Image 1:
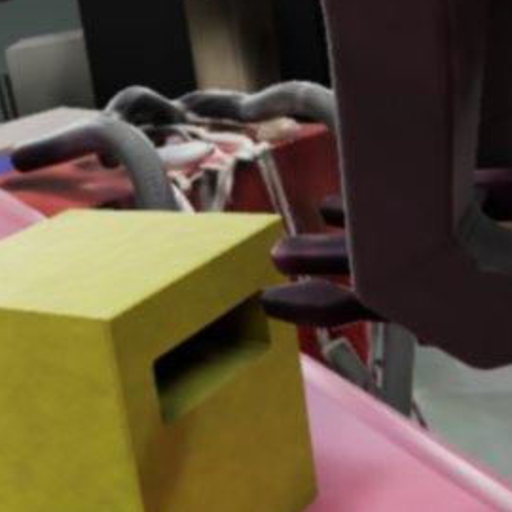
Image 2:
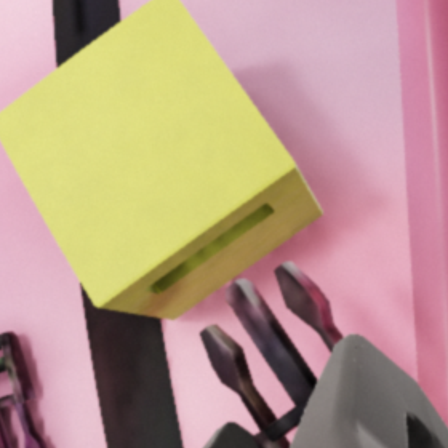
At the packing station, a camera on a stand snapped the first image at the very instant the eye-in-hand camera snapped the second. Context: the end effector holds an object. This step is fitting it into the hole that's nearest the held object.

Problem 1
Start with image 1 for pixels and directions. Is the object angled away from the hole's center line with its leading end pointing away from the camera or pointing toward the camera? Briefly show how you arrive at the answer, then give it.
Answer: Leading end at [278, 255]
10 mm back along its center line: [357, 254]
If it were straight, that would be at [358, 259]
The difference has a component of 1.4 px toward the camera
At about 4.19 px/mm, that's 1.4 / 4.19 = 0.3 mm
Its back end leans asin(0.3 / 10) = 2° that way, so its leading end points away from the camera
Final answer: away

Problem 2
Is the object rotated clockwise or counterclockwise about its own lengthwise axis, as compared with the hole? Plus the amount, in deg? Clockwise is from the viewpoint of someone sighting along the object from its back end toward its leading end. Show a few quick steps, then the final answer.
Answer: Across its leading end, its midline runs from [273, 244] to [283, 266]
Matched to the hole, that would run from [276, 241] to [281, 269]
So it's rolled about 21° counterclockwise
Final answer: counterclockwise, 21°

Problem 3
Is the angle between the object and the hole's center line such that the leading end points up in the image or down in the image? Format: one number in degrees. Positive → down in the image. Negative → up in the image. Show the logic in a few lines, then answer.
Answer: Leading end at [278, 255]
10 mm back along its center line: [357, 254]
If it were straight, that would be at [358, 259]
The difference has a component of 4.8 px up in the image
At about 9.08 px/mm, that's 4.8 / 9.08 = 0.5 mm
Its back end leans asin(0.5 / 10) = 3° that way, so its leading end points down in the image
Final answer: 3

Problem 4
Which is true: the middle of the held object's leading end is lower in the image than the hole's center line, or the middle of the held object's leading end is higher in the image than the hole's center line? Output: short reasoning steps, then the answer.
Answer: Leading end at [278, 255], hole at [216, 354]
Gap along the axis ≈ 9.7 mm
Pushed straight in, it lands at [209, 251]
Its miss has a component of 101.7 px up in the image
Scale that way ≈ 8.1 px/mm
Offset = 101.7 / 8.1 = 12.6 mm
Final answer: higher

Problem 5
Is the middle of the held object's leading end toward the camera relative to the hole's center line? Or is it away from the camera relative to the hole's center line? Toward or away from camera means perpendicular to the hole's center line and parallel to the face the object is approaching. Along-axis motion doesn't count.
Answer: toward

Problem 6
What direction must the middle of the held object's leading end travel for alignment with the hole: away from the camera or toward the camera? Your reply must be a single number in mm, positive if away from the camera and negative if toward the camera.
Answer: 3.6

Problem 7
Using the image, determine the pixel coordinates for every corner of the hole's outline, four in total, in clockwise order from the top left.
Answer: [151, 362], [263, 287], [271, 348], [163, 430]

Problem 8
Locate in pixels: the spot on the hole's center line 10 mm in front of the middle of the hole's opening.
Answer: [287, 363]

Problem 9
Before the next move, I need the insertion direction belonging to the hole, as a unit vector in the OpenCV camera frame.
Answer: [-0.75, -0.05, 0.65]

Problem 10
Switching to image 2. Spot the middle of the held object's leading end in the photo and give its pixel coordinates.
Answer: [234, 284]

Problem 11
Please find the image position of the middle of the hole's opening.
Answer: [210, 250]

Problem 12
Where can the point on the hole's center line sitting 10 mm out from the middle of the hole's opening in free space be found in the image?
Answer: [243, 298]

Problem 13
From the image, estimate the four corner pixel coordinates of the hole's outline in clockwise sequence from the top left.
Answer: [143, 290], [266, 202], [275, 211], [159, 294]

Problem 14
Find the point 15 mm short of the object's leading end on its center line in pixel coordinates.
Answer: [289, 367]

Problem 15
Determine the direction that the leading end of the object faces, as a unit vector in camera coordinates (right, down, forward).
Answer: [-0.56, -0.79, 0.24]

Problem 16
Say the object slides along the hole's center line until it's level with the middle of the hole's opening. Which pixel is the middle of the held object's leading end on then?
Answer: [200, 232]

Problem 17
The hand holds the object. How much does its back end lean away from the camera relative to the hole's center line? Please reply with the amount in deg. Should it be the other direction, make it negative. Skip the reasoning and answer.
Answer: -3
